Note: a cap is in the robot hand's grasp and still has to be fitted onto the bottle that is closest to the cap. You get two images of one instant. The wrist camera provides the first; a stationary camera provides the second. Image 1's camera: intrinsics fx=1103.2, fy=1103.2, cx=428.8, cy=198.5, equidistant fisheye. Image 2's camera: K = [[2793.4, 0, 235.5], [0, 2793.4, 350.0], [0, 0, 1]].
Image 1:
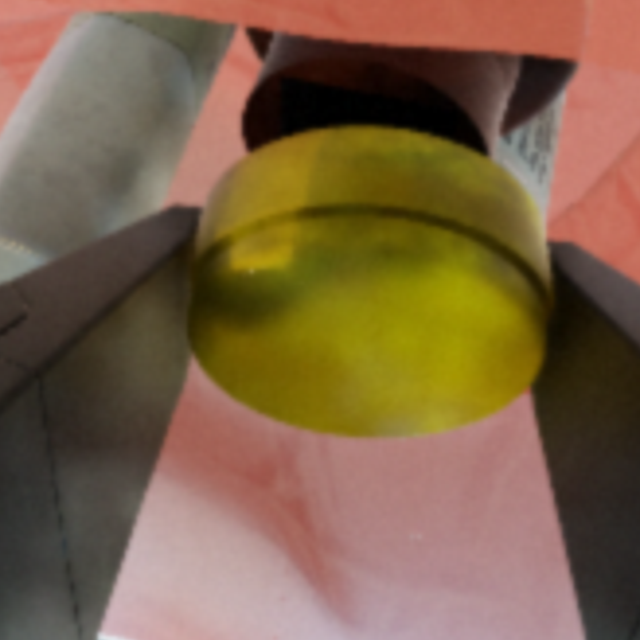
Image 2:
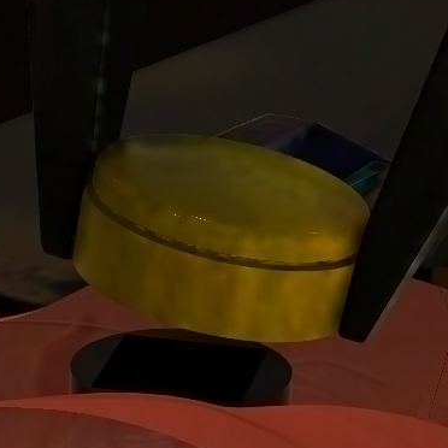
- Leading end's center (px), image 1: [372, 247]
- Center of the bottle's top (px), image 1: [363, 153]
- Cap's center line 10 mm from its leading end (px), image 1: [367, 320]
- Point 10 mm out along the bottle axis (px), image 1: [344, 216]
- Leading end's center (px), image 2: [213, 282]
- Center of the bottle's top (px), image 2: [181, 367]
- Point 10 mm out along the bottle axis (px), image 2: [184, 300]
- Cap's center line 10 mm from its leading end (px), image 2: [228, 215]
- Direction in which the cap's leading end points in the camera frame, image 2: [-0.21, 0.91, 0.37]
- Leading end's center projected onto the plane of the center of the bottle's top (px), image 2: [209, 371]
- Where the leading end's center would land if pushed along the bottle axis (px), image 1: [395, 161]
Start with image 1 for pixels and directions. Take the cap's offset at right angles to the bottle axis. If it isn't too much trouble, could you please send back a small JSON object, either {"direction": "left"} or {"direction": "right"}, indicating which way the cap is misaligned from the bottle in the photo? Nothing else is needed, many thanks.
{"direction": "right"}
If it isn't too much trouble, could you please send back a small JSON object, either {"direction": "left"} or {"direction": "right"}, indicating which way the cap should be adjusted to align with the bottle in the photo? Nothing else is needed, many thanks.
{"direction": "left"}
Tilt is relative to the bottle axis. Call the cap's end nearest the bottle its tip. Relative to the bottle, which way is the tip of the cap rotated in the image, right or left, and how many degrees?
Left, 9 degrees
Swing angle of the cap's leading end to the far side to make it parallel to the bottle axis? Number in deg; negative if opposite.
-2
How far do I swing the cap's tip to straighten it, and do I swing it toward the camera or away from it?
2°, toward the camera
